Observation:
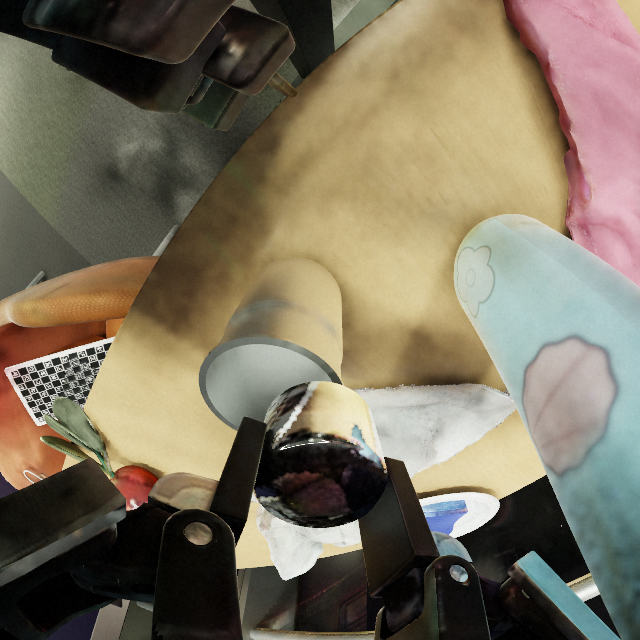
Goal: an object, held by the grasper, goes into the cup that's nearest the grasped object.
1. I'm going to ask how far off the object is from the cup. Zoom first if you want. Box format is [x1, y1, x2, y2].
[120, 270, 480, 630]
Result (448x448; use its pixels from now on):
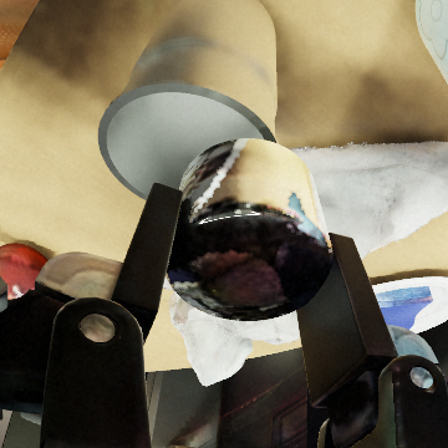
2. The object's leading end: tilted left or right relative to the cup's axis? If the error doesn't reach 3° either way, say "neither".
neither
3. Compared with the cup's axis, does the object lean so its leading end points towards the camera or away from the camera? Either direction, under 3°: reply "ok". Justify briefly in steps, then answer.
If it were straight, the object would be seen about 52° from end-on
It's seen about 35° from end-on
Its back end leans 52 - 35 = 17° towards the camera, so its leading end points away from the camera
Answer: Away
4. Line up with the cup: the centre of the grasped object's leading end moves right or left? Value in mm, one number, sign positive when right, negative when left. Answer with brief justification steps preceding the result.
Leading end at (247, 197), cup at (186, 158)
Gap along the axis ≈ 14.0 mm
Pushed straight in, it lands at (250, 161)
Its miss has a component of 64.0 px right
Scale that way ≈ 3.29 px/mm
Offset = 64.0 / 3.29 = 19.5 mm
Answer: -19.5
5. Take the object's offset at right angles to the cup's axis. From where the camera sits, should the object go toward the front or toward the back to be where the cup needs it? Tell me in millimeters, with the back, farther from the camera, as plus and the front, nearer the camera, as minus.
+4.0 mm
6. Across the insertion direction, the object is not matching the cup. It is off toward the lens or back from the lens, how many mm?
Toward the lens, 4.0 mm.
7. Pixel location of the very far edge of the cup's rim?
(182, 207)
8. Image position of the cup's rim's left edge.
(106, 142)
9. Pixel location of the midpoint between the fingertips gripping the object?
(244, 241)
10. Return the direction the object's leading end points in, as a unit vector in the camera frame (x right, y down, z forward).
[0.00, -0.27, 0.96]
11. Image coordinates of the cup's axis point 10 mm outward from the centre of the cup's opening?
(180, 183)
